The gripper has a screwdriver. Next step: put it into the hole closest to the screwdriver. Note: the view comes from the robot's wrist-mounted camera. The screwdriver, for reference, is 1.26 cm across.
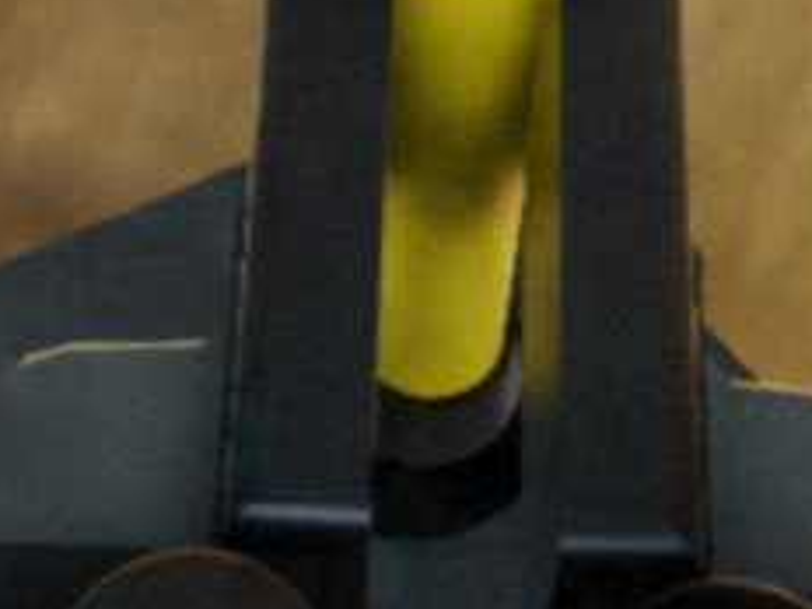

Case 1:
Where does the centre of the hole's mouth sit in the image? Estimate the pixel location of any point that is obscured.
x=423, y=414
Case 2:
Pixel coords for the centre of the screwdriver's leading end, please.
x=422, y=390
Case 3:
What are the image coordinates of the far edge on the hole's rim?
x=385, y=305
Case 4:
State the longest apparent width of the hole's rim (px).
276
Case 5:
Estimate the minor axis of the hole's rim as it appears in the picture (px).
237
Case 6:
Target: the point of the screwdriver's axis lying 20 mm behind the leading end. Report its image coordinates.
x=438, y=245
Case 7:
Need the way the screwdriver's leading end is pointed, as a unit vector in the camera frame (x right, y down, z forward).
[-0.03, 0.60, 0.80]
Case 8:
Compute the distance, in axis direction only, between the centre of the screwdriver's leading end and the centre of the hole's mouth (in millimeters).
3.0
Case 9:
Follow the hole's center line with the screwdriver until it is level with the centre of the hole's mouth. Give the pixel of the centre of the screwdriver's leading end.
x=430, y=412
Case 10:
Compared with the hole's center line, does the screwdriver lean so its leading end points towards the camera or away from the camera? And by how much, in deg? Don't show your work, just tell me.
9° away
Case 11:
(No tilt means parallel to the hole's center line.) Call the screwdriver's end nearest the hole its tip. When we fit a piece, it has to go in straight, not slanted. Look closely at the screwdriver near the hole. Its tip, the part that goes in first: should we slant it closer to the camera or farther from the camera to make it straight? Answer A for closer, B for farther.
A
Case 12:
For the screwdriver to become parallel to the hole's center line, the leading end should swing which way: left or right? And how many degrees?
11° right
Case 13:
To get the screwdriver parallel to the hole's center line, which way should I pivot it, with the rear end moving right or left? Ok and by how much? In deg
11° left
